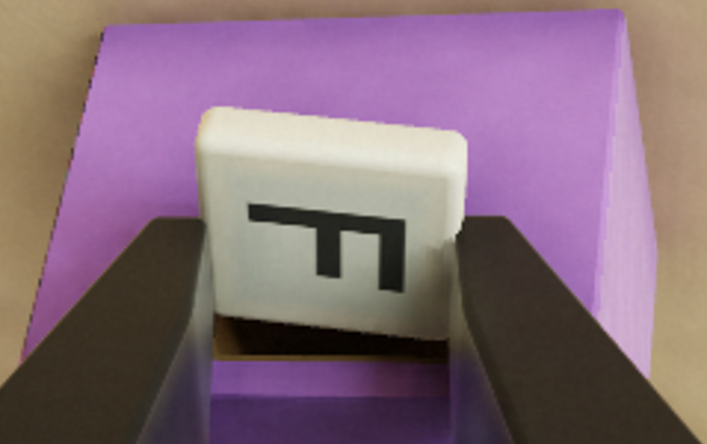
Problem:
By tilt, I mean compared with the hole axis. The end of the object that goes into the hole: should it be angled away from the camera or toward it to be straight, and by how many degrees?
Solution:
Away from the camera, 3°

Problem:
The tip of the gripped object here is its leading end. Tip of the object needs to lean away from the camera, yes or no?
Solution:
Yes

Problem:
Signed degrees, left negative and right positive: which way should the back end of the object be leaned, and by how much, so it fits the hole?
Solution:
-13°

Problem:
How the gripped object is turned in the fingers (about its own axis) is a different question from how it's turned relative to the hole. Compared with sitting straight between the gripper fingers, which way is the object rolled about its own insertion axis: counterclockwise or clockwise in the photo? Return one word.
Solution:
clockwise

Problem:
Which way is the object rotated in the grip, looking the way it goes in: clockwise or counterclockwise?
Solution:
clockwise
